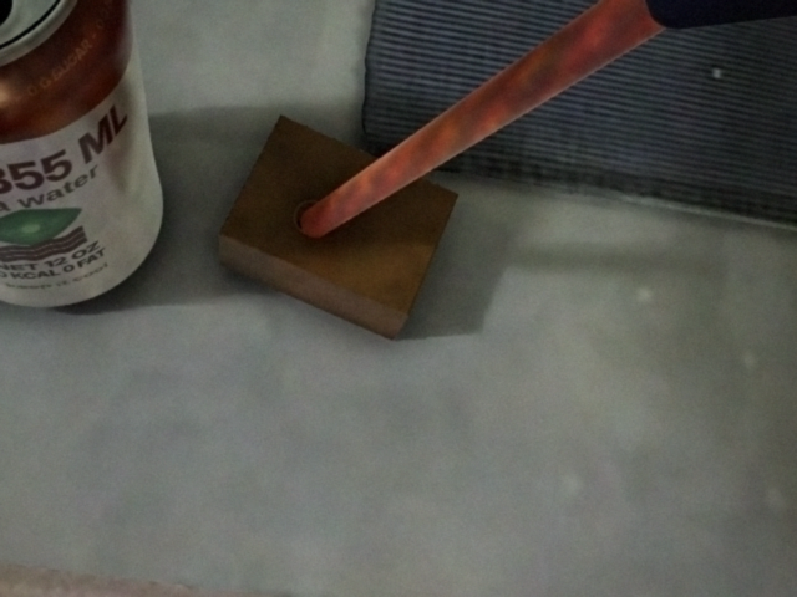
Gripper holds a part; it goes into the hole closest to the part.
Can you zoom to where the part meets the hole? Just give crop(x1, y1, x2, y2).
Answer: crop(260, 170, 390, 300)
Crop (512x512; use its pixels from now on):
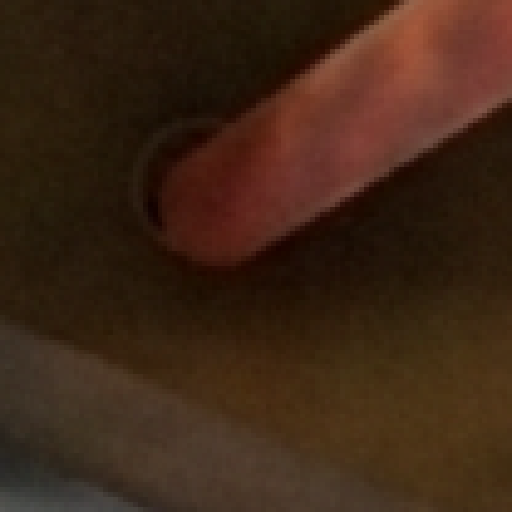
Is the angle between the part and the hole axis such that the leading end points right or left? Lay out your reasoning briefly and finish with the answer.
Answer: Leading end at [211, 210]
30 mm back along its center line: [363, 111]
If it were straight, that would be at [252, 34]
The difference has a component of 125.0 px right
At about 15.24 px/mm, that's 125.0 / 15.24 = 8.2 mm
Its top leans asin(8.2 / 30) = 16° that way, so its leading end points left
So: Left
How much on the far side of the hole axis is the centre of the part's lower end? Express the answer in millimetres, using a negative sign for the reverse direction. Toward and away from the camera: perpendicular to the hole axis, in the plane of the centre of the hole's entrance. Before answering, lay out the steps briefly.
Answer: Leading end at [211, 210], hole at [207, 188]
Gap along the axis ≈ 1.8 mm
Pushed straight in, it lands at [209, 220]
Its miss has a component of 30.7 px towards the camera
Scale that way ≈ 12.32 px/mm
Offset = 30.7 / 12.32 = 2.5 mm
So: -2.5
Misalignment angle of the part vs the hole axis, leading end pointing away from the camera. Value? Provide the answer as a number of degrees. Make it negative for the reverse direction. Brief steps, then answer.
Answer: Leading end at [211, 210]
30 mm back along its center line: [363, 111]
If it were straight, that would be at [252, 34]
The difference has a component of 39.9 px towards the camera
At about 13.73 px/mm, that's 39.9 / 13.73 = 2.9 mm
Its top leans asin(2.9 / 30) = 6° that way, so its leading end points away from the camera
So: 6
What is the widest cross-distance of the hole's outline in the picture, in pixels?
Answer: 136 px
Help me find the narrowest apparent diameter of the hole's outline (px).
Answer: 123 px
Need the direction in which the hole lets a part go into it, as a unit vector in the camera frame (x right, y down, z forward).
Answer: [-0.18, 0.30, 0.93]
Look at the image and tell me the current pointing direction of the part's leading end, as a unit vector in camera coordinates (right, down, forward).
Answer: [-0.42, 0.14, 0.90]
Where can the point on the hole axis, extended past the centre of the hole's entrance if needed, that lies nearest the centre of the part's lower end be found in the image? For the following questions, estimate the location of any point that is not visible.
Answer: [209, 178]
